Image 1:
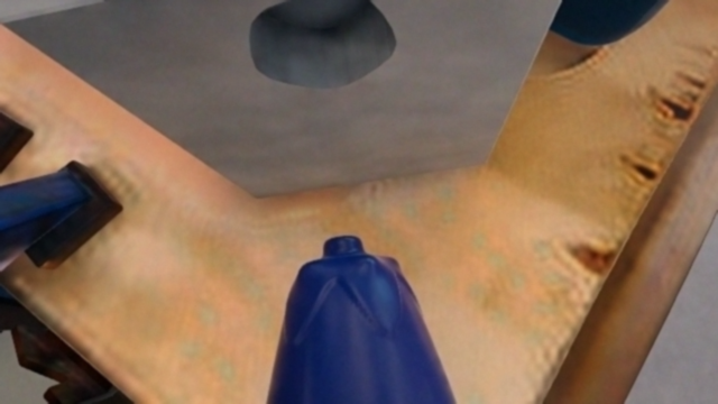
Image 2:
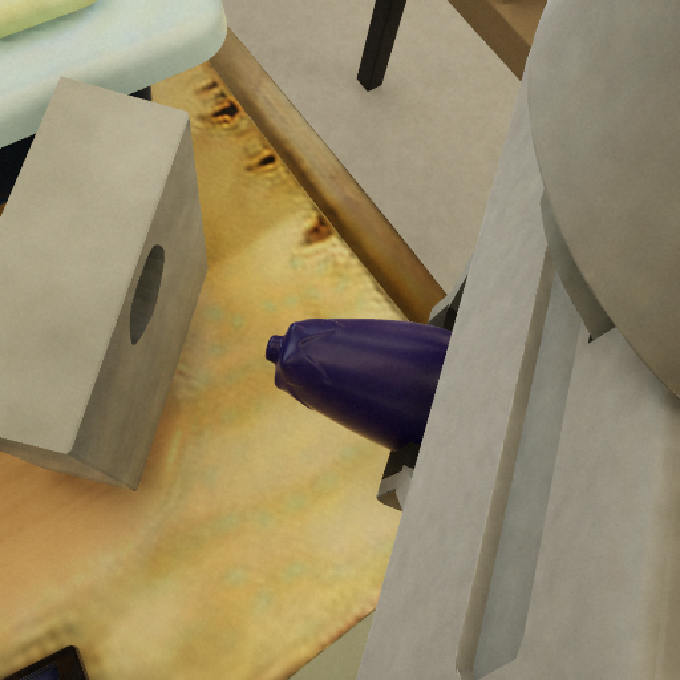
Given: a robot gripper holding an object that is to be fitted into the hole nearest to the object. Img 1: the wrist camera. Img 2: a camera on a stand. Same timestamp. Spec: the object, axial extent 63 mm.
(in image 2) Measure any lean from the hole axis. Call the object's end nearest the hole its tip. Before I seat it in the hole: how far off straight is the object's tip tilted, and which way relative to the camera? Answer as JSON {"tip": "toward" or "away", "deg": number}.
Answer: {"tip": "toward", "deg": 2.5}
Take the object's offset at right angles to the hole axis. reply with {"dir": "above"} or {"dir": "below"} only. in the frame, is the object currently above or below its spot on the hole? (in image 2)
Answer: {"dir": "below"}
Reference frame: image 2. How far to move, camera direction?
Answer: 10.7 mm toward the camera.
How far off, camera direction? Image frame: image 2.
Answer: 10.7 mm too far from the camera.
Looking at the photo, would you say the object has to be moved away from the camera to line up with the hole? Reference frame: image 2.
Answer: No
